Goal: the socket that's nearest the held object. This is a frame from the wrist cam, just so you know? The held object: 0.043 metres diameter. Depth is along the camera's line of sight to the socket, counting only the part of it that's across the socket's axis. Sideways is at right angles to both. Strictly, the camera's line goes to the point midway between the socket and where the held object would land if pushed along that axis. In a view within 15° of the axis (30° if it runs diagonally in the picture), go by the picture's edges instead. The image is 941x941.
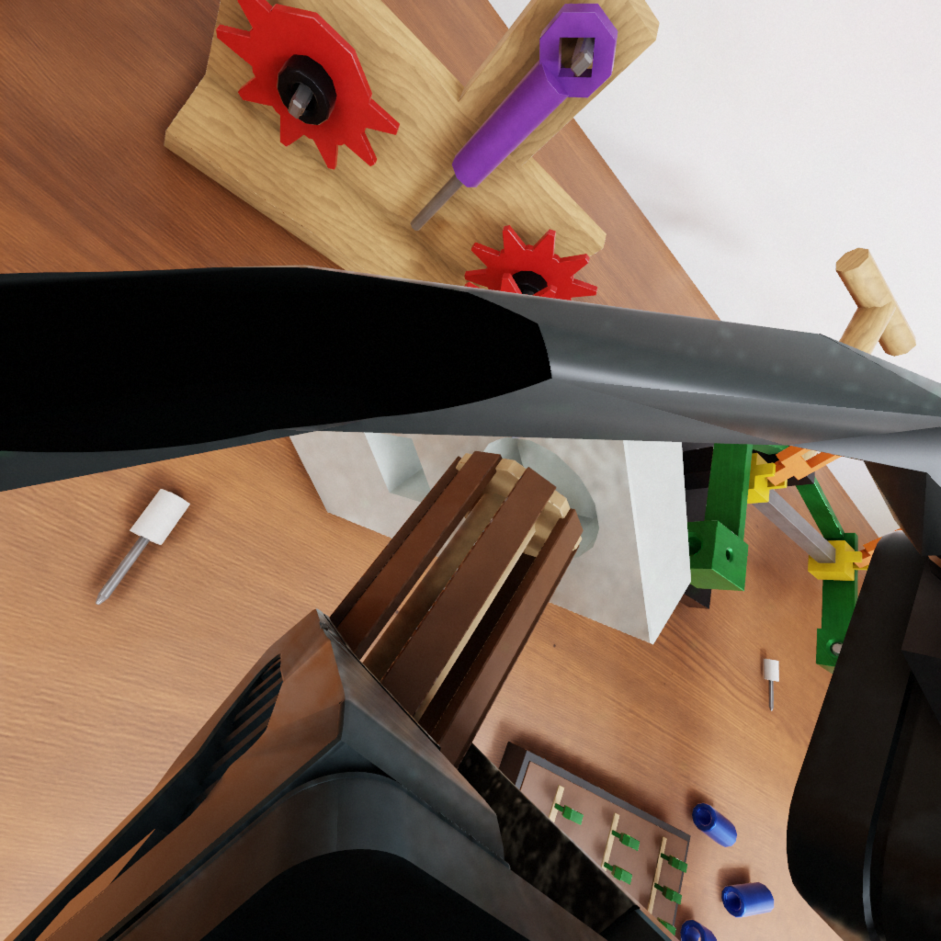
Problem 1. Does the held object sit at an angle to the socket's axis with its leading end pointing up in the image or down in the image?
up
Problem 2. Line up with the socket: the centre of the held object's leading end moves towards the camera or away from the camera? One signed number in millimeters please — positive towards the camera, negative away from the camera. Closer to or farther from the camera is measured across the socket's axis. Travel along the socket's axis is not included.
-4.1
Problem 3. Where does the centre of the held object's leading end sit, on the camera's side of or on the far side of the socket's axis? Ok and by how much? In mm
4.1 mm to the camera's side
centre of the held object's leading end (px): (513, 505)
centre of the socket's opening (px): (533, 500)
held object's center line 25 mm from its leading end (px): (468, 573)
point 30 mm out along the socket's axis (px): (471, 560)
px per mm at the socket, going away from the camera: 2.0
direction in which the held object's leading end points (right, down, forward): [0.53, -0.69, 0.49]
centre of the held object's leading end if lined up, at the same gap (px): (515, 518)
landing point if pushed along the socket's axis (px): (532, 487)
